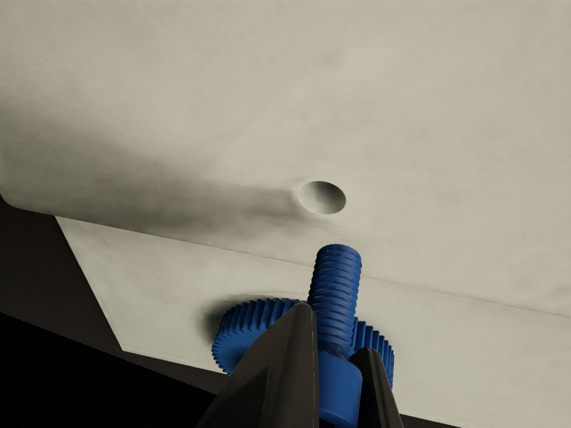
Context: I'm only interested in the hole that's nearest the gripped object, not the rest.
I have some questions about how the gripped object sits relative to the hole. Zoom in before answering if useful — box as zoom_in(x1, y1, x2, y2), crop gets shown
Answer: zoom_in(190, 88, 530, 428)
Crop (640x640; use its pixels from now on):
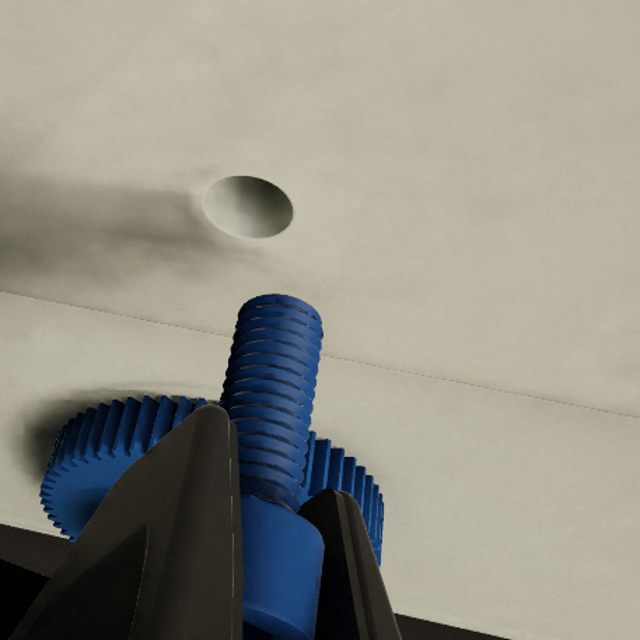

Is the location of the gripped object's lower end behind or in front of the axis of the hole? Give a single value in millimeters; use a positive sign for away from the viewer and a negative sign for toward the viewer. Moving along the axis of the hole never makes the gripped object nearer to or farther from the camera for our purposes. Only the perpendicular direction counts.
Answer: +2.6

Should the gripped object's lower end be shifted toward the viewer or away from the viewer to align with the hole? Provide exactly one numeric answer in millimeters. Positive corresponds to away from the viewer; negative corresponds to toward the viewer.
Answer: -2.6

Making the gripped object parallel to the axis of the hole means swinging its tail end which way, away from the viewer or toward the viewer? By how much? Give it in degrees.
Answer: 1.8° toward

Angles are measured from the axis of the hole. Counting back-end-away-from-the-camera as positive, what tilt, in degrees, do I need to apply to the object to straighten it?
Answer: -1.8 degrees

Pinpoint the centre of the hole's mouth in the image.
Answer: (247, 209)

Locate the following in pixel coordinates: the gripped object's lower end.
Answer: (281, 320)

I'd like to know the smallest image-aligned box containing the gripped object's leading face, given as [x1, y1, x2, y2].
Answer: [238, 293, 324, 344]

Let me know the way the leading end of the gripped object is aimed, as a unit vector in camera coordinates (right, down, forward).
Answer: [0.21, -0.76, 0.62]

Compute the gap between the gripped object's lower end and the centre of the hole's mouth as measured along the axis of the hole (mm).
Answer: 10.8

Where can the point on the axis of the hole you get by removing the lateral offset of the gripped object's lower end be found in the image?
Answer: (229, 292)

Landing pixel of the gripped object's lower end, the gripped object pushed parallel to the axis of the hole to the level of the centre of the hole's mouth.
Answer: (295, 235)
